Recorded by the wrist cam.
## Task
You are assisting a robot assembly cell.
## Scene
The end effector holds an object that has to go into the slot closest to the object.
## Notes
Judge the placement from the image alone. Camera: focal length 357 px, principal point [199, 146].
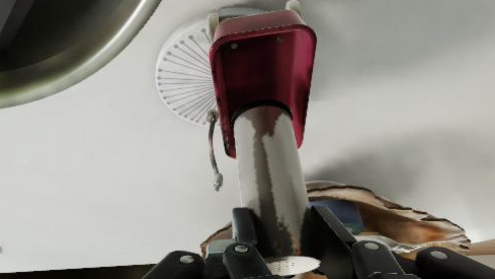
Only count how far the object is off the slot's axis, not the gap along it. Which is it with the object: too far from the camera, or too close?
Too far from the camera, 5.8 mm.
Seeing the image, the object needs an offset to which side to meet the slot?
The right
